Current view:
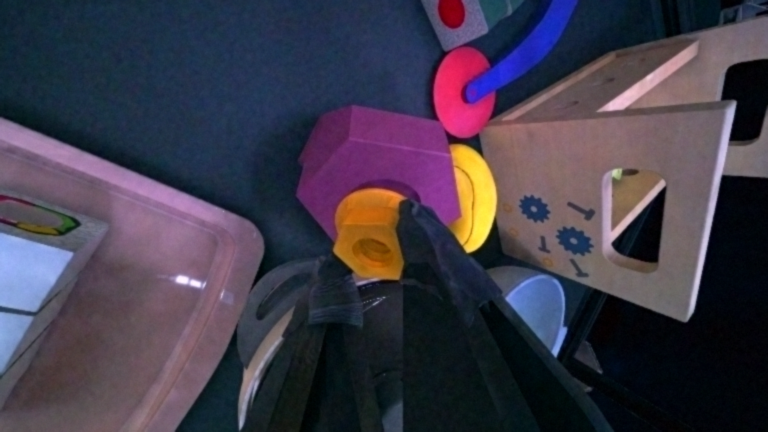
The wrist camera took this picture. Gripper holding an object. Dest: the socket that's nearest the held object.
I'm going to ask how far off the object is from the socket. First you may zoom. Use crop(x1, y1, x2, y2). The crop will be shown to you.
crop(240, 40, 530, 330)
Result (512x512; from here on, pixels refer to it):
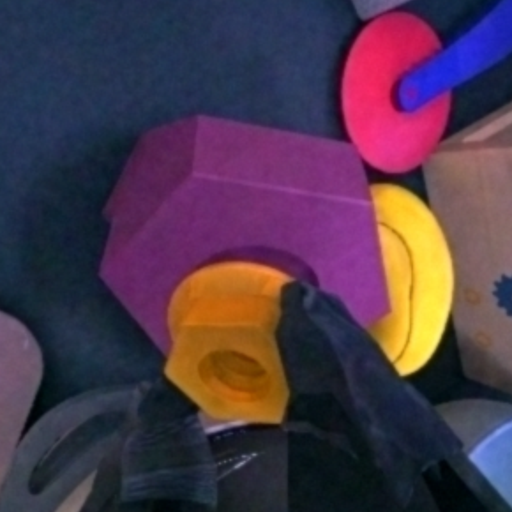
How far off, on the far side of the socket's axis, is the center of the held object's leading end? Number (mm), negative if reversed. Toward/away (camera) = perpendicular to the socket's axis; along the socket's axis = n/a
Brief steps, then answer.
Leading end at (250, 332), socket at (252, 295)
Gap along the axis ≈ 27.5 mm
Pushed straight in, it lands at (249, 241)
Its miss has a component of 54.2 px to the near side
Scale that way ≈ 2.77 px/mm
Offset = 54.2 / 2.77 = 19.6 mm
=> -19.6
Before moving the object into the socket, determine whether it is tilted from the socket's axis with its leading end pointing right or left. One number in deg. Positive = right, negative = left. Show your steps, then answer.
Leading end at (250, 332)
10 mm back along its center line: (237, 366)
If it were straight, that would be at (251, 373)
The difference has a component of 13.5 px left
At about 5.29 px/mm, that's 13.5 / 5.29 = 2.6 mm
Its tail end leans asin(2.6 / 10) = 15° that way, so its leading end points right
=> 15
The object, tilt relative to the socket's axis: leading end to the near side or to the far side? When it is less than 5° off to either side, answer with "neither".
Far side
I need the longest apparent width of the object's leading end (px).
170
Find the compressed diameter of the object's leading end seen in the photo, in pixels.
123
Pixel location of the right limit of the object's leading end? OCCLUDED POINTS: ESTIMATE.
(335, 345)
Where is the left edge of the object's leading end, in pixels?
(171, 319)
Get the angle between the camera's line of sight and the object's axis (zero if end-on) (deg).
44
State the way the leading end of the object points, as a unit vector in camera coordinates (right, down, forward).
[0.24, -0.62, 0.75]
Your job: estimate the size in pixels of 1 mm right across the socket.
3.7
